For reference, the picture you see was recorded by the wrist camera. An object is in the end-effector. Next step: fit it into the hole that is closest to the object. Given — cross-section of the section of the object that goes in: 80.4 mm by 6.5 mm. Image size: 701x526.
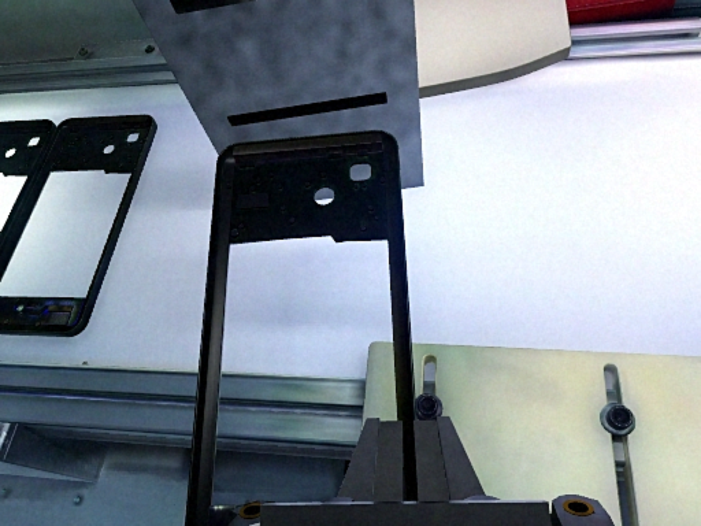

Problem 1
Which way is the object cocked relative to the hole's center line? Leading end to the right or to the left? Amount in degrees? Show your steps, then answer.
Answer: Leading end at (307, 139)
50 mm back along its center line: (306, 242)
If it were straight, that would be at (307, 234)
The difference has a component of 1.8 px to the left
At about 2.49 px/mm, that's 1.8 / 2.49 = 0.7 mm
Its tail end leans asin(0.7 / 50) = 1° that way, so its leading end points to the right
So: Right, 1 deg
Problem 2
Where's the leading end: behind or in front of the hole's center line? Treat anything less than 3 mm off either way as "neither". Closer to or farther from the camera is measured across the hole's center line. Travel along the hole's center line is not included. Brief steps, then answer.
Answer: Leading end at (307, 139), hole at (306, 109)
Gap along the axis ≈ 34.6 mm
Pushed straight in, it lands at (306, 85)
Its miss has a component of 24.5 px toward the viewer
Scale that way ≈ 1.57 px/mm
Offset = 24.5 / 1.57 = 15.6 mm
So: In front
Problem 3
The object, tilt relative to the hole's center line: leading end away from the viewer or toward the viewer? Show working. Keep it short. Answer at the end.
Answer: Leading end at (307, 139)
50 mm back along its center line: (306, 242)
If it were straight, that would be at (307, 234)
The difference has a component of 8.8 px away from the viewer
At about 1.34 px/mm, that's 8.8 / 1.34 = 6.6 mm
Its tail end leans asin(6.6 / 50) = 8° that way, so its leading end points toward the viewer
So: Toward
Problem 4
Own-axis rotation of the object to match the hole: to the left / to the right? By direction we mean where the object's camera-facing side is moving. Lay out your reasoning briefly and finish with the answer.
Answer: Across its leading end, its midline runs from (230, 146) to (386, 132)
Matched to the hole, that would run from (231, 148) to (386, 131)
So it's rolled about 2° to the right
So: Left
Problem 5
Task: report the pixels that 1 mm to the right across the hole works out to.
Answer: 2.0
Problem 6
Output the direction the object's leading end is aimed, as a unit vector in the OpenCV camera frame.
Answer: [-0.02, -0.93, 0.38]
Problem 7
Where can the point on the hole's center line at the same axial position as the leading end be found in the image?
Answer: (307, 162)
